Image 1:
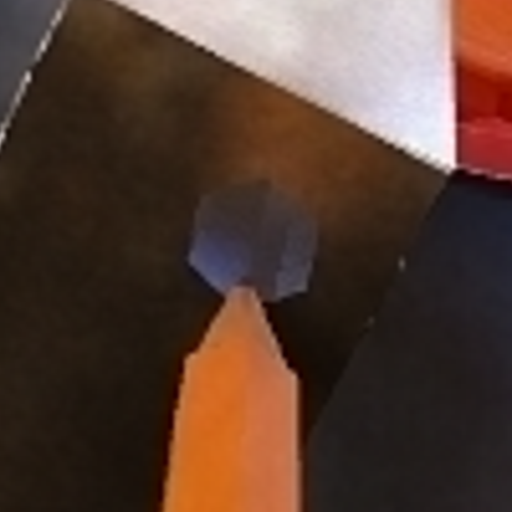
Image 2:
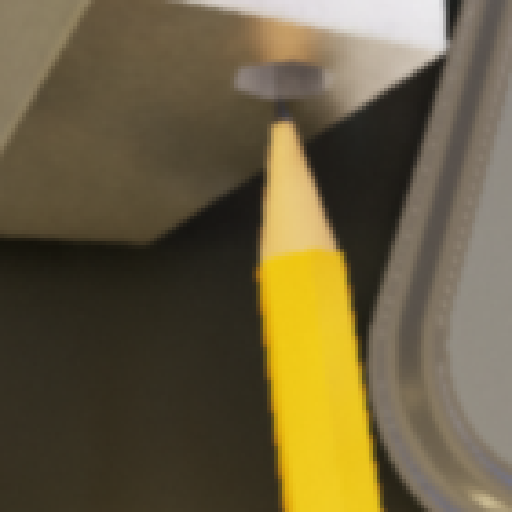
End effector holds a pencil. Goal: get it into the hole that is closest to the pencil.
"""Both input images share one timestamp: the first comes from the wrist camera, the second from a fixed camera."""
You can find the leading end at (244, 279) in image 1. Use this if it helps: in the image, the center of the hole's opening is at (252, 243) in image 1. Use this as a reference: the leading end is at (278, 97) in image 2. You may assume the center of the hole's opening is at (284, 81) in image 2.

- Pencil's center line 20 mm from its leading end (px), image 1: (234, 432)
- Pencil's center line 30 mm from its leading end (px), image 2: (321, 426)
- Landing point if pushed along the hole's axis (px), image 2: (278, 91)
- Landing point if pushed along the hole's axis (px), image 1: (245, 275)
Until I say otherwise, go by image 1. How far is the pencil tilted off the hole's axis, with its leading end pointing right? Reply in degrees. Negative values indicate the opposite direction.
-5
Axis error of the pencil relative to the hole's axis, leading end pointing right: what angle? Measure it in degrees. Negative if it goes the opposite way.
-5
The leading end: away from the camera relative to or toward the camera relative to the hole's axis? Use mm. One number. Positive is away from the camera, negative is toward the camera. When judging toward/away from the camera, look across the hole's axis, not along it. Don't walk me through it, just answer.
2.5
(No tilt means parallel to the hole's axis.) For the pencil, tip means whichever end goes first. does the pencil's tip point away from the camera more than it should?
yes
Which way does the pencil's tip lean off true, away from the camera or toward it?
Away
